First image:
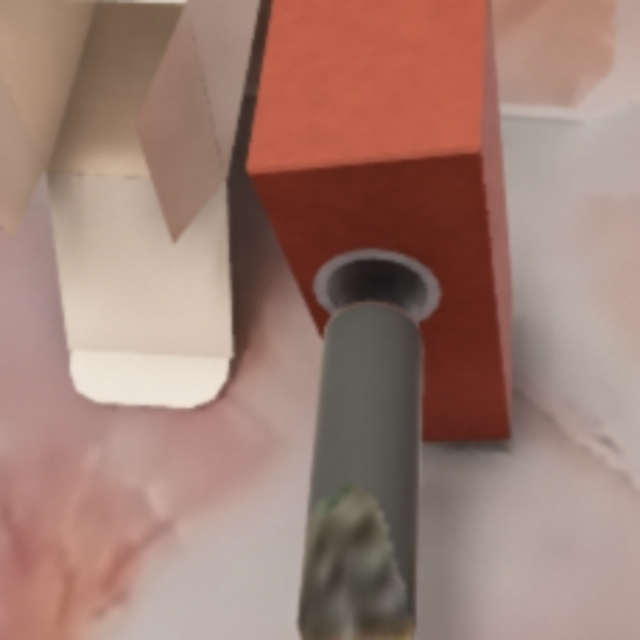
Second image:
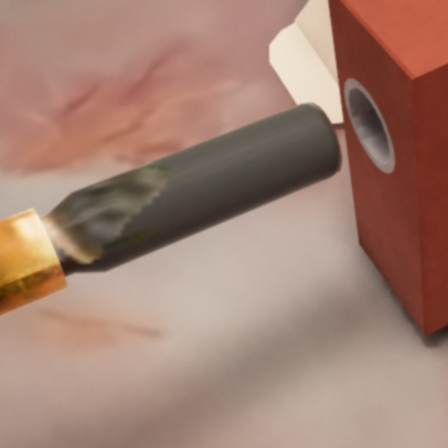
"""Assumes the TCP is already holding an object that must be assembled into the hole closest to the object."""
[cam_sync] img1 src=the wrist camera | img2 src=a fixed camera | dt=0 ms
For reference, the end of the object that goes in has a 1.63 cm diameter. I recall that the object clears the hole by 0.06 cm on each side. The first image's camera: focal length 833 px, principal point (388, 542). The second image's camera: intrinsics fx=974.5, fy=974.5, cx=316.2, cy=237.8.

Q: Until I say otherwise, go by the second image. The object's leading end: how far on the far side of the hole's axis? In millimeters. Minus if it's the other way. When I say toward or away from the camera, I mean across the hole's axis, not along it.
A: -3

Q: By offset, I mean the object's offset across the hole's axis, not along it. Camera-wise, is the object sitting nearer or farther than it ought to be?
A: nearer

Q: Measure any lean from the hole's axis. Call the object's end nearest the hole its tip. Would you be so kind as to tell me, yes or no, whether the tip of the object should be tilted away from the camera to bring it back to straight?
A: No

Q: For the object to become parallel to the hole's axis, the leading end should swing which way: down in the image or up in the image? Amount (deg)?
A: 2.3° up

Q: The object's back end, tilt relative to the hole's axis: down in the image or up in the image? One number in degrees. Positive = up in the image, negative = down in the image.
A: 2.3
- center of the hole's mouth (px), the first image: (377, 292)
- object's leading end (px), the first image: (373, 334)
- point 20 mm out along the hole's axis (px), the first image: (368, 393)
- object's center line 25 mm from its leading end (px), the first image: (365, 463)
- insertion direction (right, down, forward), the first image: [0.06, -0.93, 0.35]
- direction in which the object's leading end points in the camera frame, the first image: [0.04, -0.89, 0.46]
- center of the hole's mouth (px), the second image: (368, 126)
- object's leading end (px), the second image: (322, 138)
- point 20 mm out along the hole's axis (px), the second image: (284, 164)
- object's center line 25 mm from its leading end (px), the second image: (213, 181)
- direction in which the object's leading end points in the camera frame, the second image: [0.87, -0.38, 0.32]
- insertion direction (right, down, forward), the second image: [0.88, -0.42, 0.21]
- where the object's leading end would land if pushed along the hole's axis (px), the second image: (369, 116)
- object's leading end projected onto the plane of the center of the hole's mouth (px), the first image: (377, 279)
